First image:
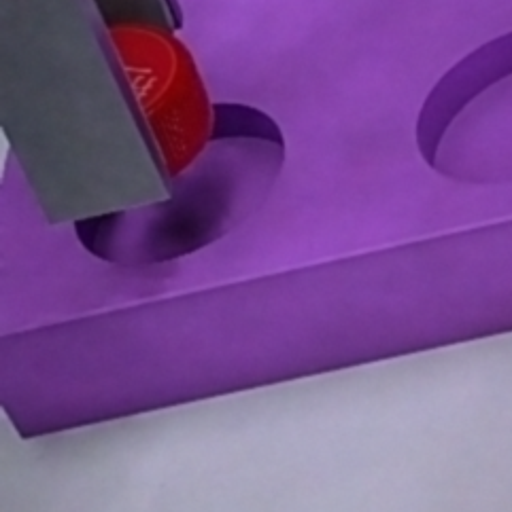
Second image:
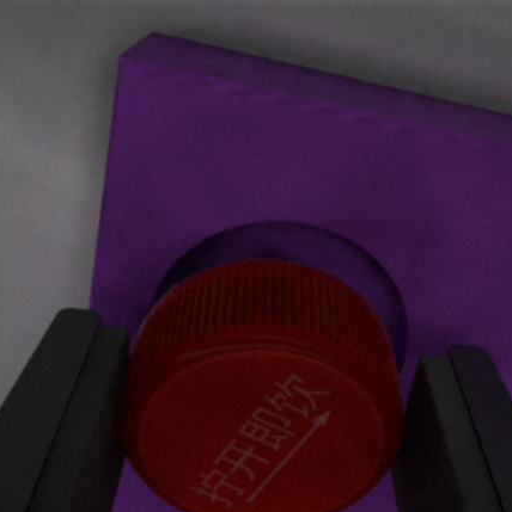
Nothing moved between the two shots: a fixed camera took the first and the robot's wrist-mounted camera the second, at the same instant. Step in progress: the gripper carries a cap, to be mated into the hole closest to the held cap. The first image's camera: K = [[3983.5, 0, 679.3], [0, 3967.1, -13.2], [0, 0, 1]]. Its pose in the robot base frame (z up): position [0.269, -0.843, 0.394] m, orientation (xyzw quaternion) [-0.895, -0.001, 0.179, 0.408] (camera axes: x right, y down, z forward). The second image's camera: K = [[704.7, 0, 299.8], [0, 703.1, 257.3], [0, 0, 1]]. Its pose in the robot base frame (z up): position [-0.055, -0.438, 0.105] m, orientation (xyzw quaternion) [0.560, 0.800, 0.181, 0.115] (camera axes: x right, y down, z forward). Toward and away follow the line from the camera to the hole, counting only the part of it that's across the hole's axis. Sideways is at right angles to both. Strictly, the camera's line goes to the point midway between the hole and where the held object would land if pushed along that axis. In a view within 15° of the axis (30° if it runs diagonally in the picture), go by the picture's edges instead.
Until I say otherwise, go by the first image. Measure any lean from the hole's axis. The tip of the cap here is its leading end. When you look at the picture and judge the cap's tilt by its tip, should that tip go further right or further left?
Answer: The tip should go further right.
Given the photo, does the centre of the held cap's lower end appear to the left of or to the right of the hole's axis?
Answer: Left
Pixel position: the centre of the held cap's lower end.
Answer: (120, 142)
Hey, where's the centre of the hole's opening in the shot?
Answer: (178, 182)
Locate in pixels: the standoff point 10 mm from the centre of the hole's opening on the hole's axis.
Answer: (153, 136)
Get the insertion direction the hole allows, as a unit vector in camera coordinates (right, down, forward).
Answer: [0.32, 0.73, 0.60]
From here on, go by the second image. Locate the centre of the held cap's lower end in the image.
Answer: (264, 365)
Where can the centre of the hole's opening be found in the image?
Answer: (277, 342)
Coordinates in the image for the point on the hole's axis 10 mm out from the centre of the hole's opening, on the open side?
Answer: (277, 385)
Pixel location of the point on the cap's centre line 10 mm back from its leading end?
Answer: (262, 427)
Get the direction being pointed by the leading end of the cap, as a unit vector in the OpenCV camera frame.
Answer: [-0.02, -0.52, 0.85]
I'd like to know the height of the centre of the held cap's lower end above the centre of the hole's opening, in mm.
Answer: 12 mm
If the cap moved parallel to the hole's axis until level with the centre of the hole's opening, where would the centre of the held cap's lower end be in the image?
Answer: (266, 313)
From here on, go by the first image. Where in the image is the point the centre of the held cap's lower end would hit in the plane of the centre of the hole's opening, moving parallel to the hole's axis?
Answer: (153, 198)
